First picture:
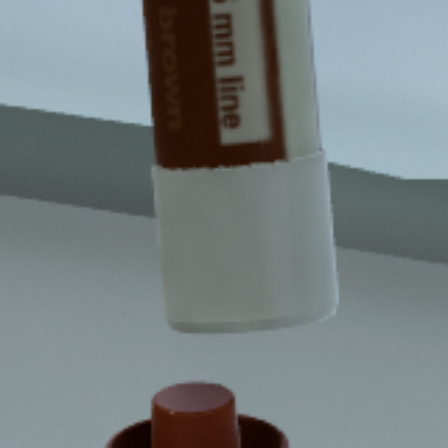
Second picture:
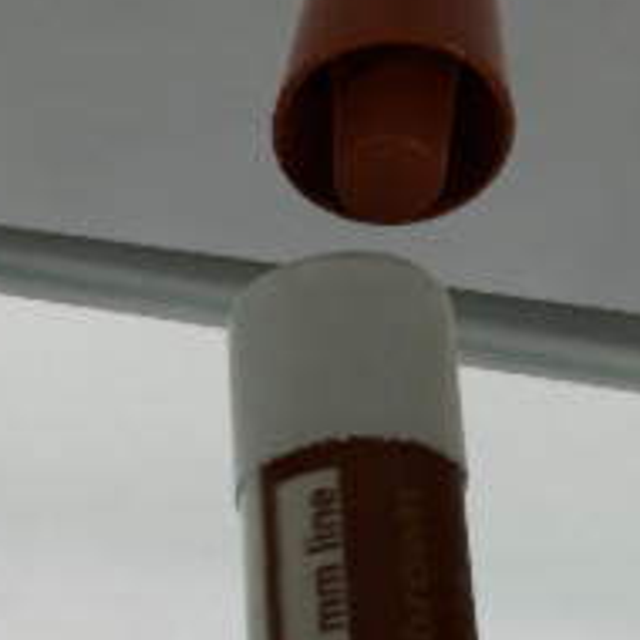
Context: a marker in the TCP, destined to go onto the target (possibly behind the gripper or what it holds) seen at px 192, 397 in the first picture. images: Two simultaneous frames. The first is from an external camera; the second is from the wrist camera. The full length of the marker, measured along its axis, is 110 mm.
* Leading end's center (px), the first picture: [252, 321]
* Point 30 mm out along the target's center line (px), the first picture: [177, 117]
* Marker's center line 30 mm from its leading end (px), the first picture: [226, 27]
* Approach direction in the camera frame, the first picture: [0.05, 0.95, 0.32]
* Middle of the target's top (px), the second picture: [388, 180]
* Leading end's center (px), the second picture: [337, 311]
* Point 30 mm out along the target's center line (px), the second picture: [371, 463]
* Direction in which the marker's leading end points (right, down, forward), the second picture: [0.02, -0.91, 0.42]
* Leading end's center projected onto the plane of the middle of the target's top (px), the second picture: [340, 271]
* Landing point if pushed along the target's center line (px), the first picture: [255, 364]
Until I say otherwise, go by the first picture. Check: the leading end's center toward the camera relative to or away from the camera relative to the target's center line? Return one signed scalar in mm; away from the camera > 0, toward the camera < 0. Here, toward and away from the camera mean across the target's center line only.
8
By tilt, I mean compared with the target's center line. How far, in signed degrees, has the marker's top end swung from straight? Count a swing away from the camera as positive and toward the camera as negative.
+15°
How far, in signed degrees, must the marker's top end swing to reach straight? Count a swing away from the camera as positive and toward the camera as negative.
-15°
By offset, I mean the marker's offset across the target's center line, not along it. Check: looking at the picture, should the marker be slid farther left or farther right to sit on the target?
Farther left
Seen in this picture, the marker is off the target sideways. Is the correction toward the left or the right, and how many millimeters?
Toward the left, 6 mm
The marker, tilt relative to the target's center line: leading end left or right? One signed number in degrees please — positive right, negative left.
2
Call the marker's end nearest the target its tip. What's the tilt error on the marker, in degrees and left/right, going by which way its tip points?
2° right
